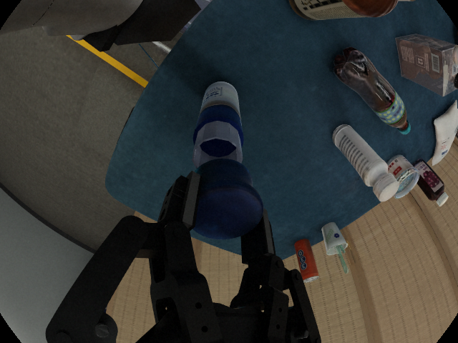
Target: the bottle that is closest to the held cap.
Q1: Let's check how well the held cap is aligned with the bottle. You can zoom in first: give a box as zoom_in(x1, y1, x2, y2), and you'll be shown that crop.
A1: zoom_in(140, 120, 280, 260)
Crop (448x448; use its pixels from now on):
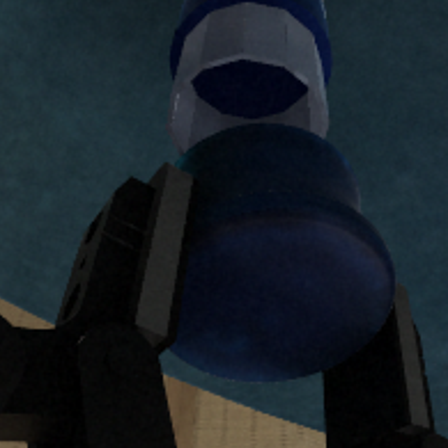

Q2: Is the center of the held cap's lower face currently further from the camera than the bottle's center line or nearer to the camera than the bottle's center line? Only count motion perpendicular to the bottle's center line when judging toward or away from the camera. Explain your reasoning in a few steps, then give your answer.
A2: Leading end at x=259, y=210, bottle at x=247, y=125
Gap along the axis ≈ 17.9 mm
Pushed straight on, it lands at x=260, y=161
Its miss has a component of 35.8 px further from the camera
Scale that way ≈ 3.18 px/mm
Offset = 35.8 / 3.18 = 11.3 mm
Answer: further

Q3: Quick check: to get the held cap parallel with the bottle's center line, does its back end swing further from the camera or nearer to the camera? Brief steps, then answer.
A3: If it were straight, the held cap would be seen about 44° from end-on
It's seen about 37° from end-on
Its back end leans 44 - 37 = 7° nearer to the camera, so its leading end points further from the camera
Answer: further

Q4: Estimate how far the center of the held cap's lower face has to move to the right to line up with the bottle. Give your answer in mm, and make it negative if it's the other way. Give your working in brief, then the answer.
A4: Leading end at x=259, y=210, bottle at x=247, y=125
Gap along the axis ≈ 17.9 mm
Pushed straight on, it lands at x=260, y=161
Its miss has a component of 14.9 px to the right
Scale that way ≈ 4.05 px/mm
Offset = 14.9 / 4.05 = 3.7 mm
Answer: -3.7

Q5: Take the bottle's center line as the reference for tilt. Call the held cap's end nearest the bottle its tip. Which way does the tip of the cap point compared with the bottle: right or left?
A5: Left
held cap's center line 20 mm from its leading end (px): x=268, y=268
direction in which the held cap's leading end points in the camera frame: [-0.12, -0.53, 0.84]
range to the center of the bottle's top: 14.4 cm
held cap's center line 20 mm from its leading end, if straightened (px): x=258, y=277
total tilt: 9 deg
